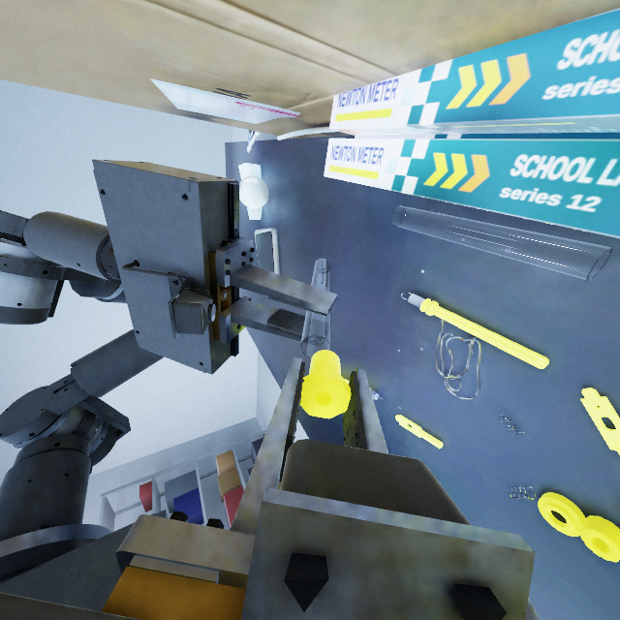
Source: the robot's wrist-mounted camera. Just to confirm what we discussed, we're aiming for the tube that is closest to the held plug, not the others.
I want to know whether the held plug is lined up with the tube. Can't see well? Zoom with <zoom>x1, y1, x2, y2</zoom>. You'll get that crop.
<zoom>270, 300, 380, 410</zoom>
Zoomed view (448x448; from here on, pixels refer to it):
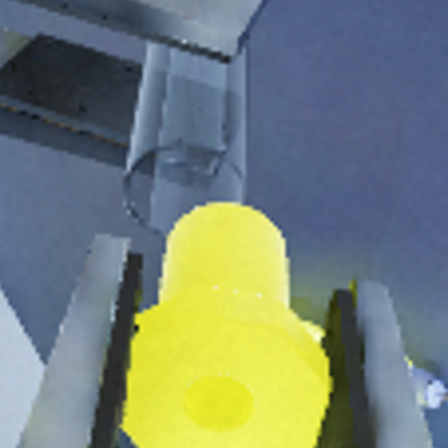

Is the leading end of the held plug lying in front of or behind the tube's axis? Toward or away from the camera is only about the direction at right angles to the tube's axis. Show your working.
Leading end at x=226, y=251, tube at x=185, y=195
Gap along the axis ≈ 15.9 mm
Pushed straight in, it lands at x=227, y=179
Its miss has a component of 18.5 px toward the viewer
Scale that way ≈ 5.31 px/mm
Offset = 18.5 / 5.31 = 3.5 mm
Answer: in front

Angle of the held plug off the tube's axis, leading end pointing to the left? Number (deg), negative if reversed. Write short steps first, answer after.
Leading end at x=226, y=251
20 mm back along its center line: x=221, y=352
If it were straight, that would be at x=223, y=366
The difference has a component of 2.8 px to the left
At about 8.48 px/mm, that's 2.8 / 8.48 = 0.3 mm
Its rear end leans asin(0.3 / 20) = 1° that way, so its leading end points to the right
Answer: -1

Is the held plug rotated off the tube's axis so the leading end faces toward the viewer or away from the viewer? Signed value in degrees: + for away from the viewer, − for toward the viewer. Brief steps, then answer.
Leading end at x=226, y=251
20 mm back along its center line: x=221, y=352
If it were straight, that would be at x=223, y=366
The difference has a component of 13.1 px toward the viewer
At about 6.01 px/mm, that's 13.1 / 6.01 = 2.2 mm
Its rear end leans asin(2.2 / 20) = 6° that way, so its leading end points away from the viewer
Answer: +6

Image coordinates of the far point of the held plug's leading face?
x=222, y=300

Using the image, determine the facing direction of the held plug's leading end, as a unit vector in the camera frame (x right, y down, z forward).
[0.08, -0.40, 0.91]

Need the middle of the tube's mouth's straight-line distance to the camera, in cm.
15.8 cm

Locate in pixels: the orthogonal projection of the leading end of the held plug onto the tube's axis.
x=179, y=268
